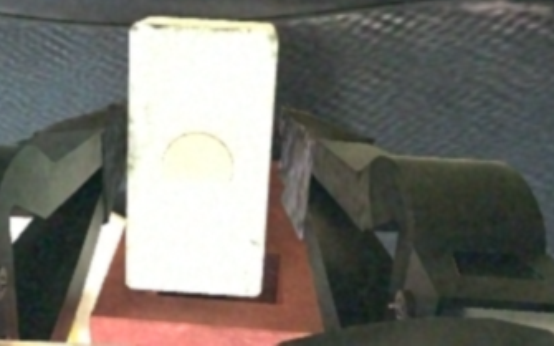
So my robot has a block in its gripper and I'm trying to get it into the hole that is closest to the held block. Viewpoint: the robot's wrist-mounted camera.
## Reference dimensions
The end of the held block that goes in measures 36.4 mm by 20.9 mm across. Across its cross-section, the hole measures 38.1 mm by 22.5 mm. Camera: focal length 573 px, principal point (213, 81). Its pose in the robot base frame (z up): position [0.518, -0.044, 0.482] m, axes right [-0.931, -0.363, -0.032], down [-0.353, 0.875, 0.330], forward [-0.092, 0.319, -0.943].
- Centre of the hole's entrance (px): (216, 272)
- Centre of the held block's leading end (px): (196, 273)
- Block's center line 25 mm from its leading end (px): (198, 189)
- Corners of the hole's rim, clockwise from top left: (157, 244), (280, 254), (283, 305), (144, 294)
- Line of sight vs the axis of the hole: 52 degrees
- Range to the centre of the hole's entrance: 17.6 cm
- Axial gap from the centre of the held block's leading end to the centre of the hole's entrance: 3.4 mm
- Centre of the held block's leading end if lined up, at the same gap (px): (217, 263)
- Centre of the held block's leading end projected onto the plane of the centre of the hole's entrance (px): (196, 283)
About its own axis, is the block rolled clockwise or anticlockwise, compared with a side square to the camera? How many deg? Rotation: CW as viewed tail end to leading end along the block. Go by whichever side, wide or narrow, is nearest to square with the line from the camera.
5 degrees clockwise
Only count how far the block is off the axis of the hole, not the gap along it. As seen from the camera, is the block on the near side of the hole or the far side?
near
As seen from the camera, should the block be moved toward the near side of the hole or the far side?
far
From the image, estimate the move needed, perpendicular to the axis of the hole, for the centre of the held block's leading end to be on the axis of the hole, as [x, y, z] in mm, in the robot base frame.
[-5.3, -1.9, -5.0]
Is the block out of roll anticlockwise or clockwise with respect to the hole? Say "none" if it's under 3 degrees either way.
none
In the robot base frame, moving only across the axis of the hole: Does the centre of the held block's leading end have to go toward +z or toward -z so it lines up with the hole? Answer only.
-z
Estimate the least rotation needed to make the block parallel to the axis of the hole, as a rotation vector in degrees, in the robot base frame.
[-8, -3, -1]
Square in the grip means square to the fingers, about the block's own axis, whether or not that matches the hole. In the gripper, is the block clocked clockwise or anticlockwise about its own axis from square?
Clockwise
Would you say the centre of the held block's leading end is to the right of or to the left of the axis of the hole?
Left
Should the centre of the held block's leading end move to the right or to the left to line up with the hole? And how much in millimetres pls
5.7 mm right
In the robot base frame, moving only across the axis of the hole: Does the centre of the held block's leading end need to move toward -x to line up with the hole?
Yes
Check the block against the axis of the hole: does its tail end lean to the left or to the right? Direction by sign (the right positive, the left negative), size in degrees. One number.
0
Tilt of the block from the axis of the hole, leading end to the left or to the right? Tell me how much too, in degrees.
0 degrees
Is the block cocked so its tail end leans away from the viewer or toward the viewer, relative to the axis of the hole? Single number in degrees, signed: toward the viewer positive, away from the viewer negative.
-8
